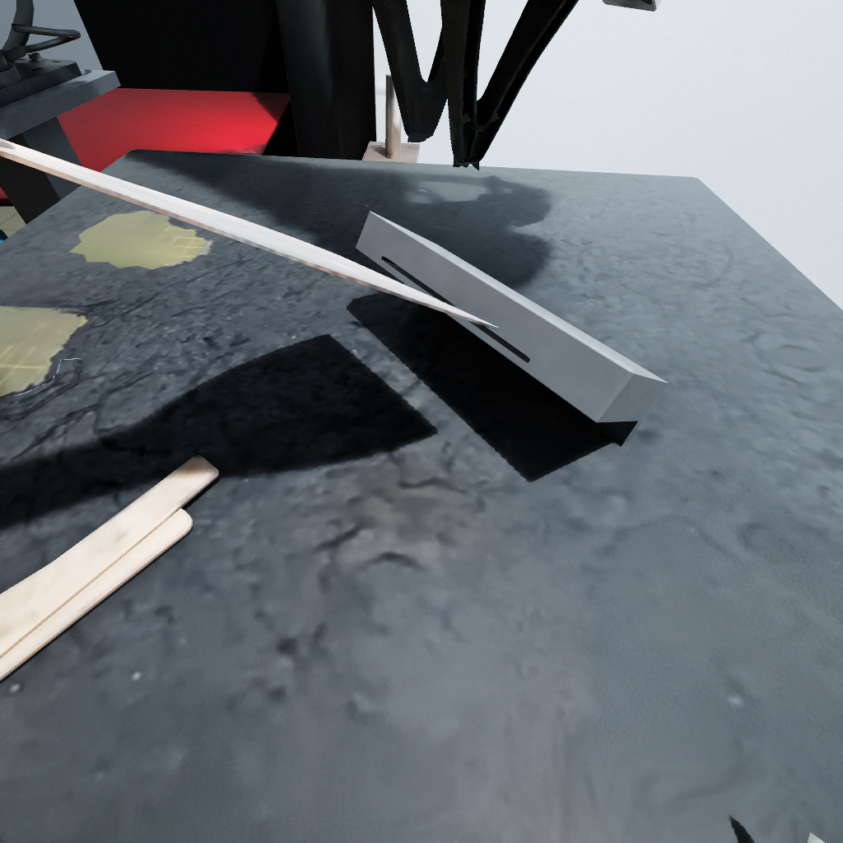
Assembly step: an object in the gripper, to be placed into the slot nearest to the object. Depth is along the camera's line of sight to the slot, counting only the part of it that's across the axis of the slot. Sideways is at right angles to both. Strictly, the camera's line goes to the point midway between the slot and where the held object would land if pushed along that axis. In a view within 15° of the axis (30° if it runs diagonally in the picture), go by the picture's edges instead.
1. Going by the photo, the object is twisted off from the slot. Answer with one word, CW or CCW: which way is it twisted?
CCW
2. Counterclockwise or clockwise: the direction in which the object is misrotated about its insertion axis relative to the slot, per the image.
counterclockwise
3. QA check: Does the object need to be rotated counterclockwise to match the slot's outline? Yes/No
No
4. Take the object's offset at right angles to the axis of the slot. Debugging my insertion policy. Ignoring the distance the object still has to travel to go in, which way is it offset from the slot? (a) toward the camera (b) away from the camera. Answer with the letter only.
b
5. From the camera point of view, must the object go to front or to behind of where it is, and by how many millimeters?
To front, 3.4 mm
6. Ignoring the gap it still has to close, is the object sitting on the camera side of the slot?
No
